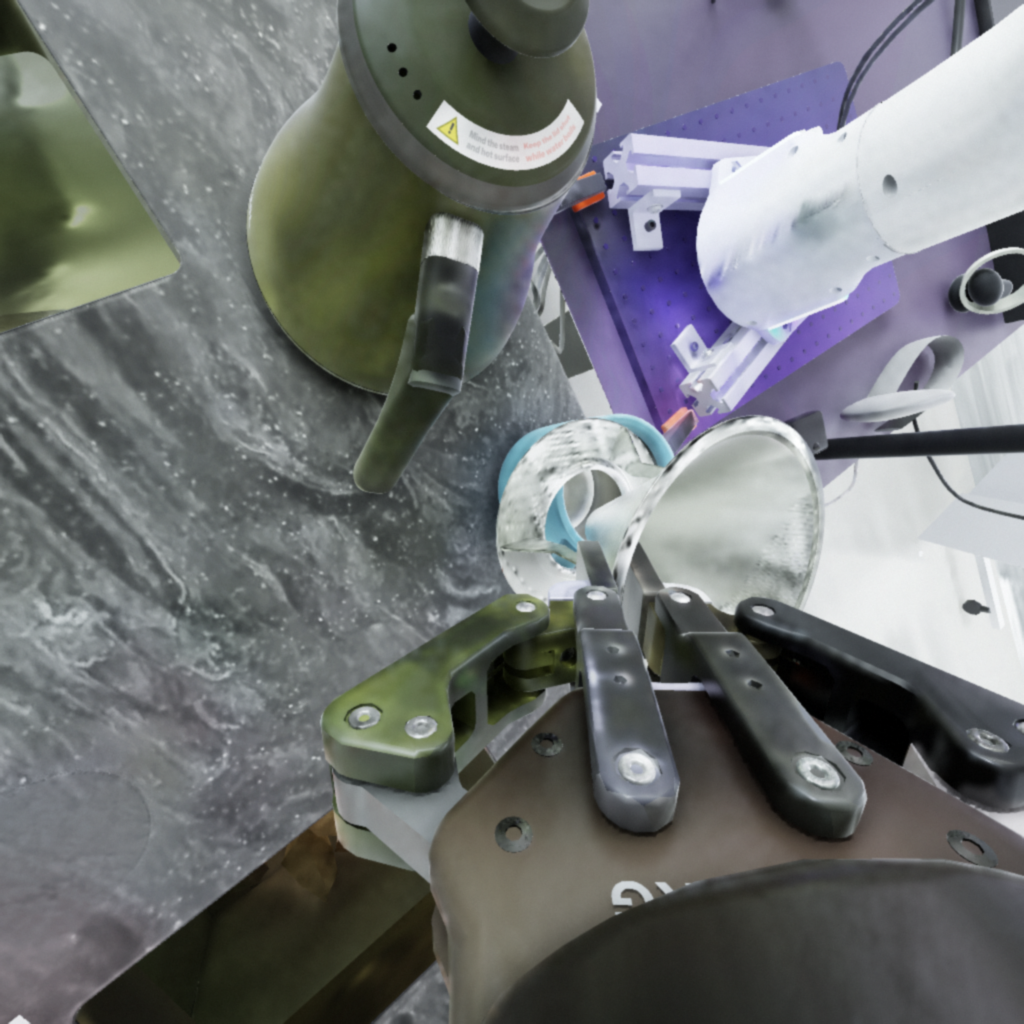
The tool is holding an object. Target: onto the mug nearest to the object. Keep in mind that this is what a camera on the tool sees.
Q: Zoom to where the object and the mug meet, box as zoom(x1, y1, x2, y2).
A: zoom(290, 220, 750, 680)
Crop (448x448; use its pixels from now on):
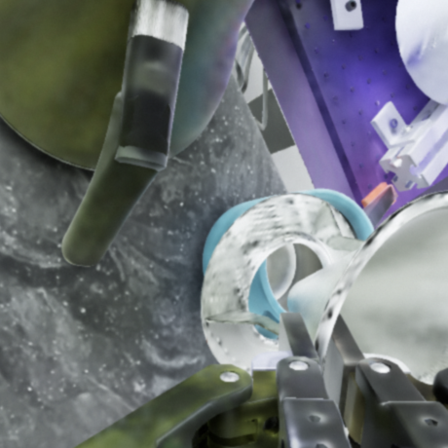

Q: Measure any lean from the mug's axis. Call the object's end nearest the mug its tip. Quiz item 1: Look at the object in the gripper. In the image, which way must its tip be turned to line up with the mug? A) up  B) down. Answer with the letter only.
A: B

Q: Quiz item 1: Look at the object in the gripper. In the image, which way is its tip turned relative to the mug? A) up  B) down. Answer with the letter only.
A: A

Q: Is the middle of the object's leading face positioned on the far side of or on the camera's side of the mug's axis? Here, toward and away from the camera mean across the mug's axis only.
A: camera's side

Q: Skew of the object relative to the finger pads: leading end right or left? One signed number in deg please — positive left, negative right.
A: +31.0

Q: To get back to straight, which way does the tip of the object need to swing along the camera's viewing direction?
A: Away from the camera

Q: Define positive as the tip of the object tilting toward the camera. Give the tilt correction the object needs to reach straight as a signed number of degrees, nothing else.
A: -6.9

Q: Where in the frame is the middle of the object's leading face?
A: (286, 291)

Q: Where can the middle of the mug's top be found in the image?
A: (324, 262)

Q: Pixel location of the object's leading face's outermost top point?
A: (303, 193)

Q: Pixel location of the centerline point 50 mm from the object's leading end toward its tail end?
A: (362, 321)

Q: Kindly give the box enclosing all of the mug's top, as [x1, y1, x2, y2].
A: [260, 188, 380, 334]

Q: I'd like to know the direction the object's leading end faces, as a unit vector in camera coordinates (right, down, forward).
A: [-0.50, -0.23, 0.84]

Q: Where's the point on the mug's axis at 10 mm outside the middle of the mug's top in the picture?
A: (336, 262)

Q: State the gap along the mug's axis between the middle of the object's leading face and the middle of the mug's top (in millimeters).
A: 16.2 mm

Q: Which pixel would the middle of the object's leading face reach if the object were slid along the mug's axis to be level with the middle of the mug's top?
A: (270, 290)

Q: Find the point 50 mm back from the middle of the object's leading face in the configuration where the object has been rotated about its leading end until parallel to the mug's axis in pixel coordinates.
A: (354, 298)
